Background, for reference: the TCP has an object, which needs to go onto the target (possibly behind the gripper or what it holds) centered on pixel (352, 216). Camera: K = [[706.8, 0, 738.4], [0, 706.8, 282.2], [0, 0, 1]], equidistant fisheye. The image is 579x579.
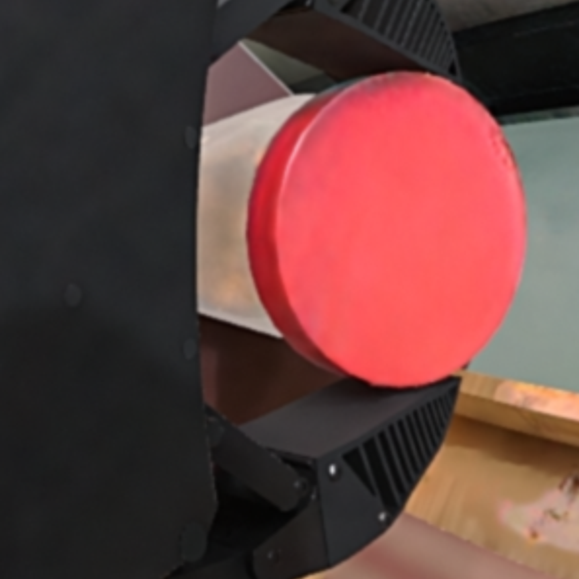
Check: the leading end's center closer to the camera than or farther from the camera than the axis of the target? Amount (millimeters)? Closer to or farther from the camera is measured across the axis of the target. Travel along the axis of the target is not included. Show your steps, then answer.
Leading end at [380, 229], target at [352, 216]
Gap along the axis ≈ 20.3 mm
Pushed straight on, it lands at [340, 228]
Its miss has a component of 12.3 px closer to the camera
Scale that way ≈ 3.14 px/mm
Offset = 12.3 / 3.14 = 3.9 mm
=> Closer, 3.9 mm

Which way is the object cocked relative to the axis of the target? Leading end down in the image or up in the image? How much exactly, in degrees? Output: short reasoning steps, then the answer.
Leading end at [380, 229]
10 mm back along its center line: [403, 229]
If it were straight, that would be at [403, 229]
The difference has a component of 0.1 px up in the image
At about 4.36 px/mm, that's 0.1 / 4.36 = 0.0 mm
Its back end leans asin(0.0 / 10) = 0° that way
=> 0°
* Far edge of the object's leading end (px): [489, 227]
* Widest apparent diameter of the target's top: 241 px
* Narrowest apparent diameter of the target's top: 197 px
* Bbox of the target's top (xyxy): [246, 95, 443, 337]
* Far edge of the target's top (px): [445, 216]
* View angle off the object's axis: 33°
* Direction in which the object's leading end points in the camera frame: [-0.88, -0.06, 0.47]
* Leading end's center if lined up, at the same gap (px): [394, 215]
